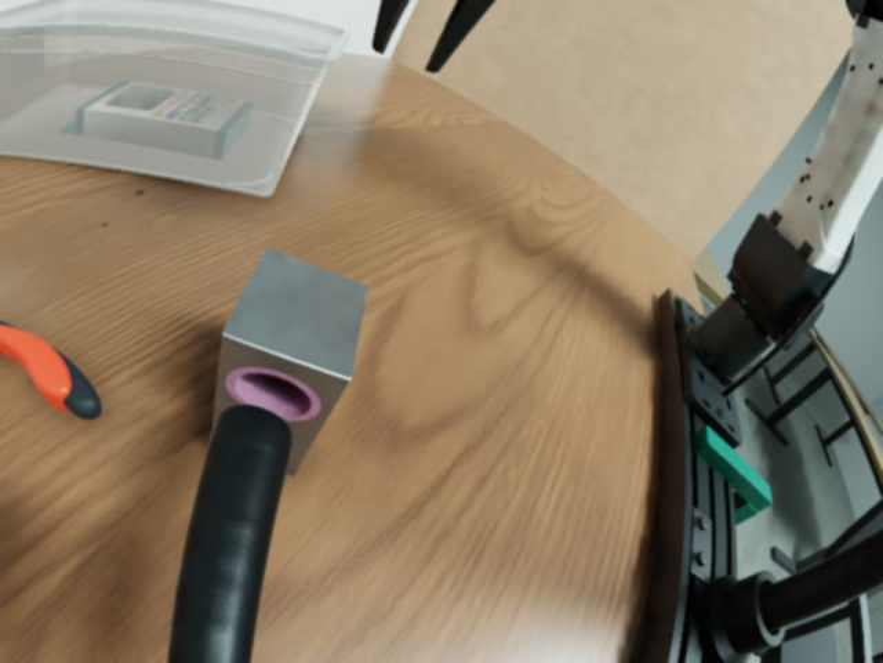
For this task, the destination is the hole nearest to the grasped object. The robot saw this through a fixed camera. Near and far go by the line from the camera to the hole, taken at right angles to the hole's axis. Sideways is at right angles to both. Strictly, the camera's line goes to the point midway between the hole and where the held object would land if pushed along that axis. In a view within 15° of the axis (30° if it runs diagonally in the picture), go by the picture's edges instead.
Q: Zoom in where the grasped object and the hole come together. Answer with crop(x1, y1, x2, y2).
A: crop(0, 213, 450, 663)
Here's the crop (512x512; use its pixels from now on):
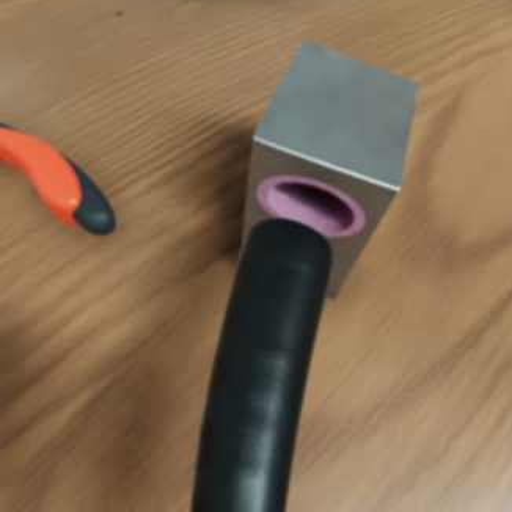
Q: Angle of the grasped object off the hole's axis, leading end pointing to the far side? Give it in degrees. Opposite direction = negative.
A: 0.9
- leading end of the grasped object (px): (294, 233)
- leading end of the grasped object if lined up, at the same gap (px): (300, 242)
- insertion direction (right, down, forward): [-0.02, -0.71, 0.71]
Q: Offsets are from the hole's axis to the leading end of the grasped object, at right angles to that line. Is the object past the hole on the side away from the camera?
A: No
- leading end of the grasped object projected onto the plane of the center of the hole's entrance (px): (305, 199)
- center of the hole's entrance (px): (310, 208)
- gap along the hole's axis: 9.1 mm
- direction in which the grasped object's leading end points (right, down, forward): [-0.02, -0.69, 0.72]
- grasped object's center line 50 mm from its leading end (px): (241, 471)
